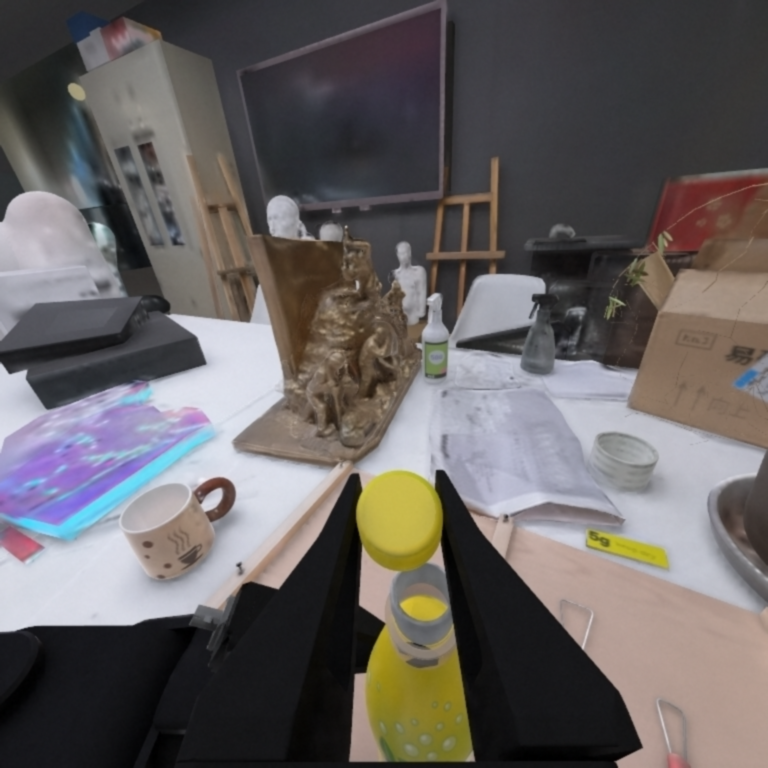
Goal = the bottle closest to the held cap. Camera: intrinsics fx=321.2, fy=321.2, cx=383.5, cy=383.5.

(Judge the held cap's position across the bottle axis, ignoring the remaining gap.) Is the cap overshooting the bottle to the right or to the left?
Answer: left

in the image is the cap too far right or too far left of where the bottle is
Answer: too far left

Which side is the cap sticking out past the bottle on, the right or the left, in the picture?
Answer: left

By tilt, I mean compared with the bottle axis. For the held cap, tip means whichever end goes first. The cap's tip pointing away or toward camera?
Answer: away

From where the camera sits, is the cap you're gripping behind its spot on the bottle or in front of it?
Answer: Behind
